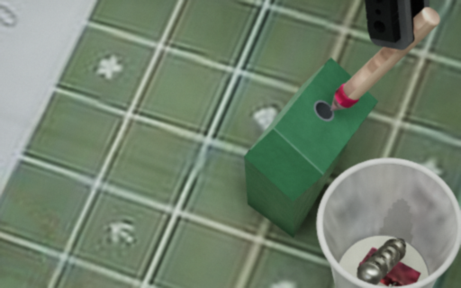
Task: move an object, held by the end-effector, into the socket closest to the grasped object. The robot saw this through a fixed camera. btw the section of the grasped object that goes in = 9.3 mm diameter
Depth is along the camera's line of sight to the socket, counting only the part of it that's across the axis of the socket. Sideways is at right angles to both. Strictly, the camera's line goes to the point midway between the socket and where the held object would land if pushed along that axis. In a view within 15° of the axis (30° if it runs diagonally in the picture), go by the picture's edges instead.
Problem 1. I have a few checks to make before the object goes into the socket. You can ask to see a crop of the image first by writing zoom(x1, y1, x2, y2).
zoom(280, 50, 380, 150)
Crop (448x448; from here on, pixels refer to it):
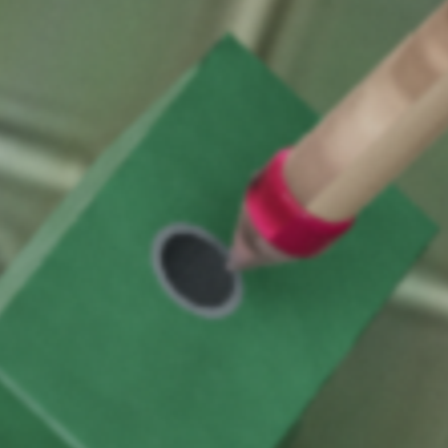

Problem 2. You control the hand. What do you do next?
Shift the object 2.5 mm toward the top of the picture and 3.1 mm away from the viewer. Then push it straight in.
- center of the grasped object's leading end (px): (230, 268)
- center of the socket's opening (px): (197, 270)
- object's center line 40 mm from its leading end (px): (418, 92)
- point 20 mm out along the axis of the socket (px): (289, 185)
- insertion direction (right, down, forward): [-0.49, 0.48, 0.72]

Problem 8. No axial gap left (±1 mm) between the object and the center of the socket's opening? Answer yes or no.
no
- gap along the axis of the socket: 7.0 mm
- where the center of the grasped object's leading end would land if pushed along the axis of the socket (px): (198, 298)
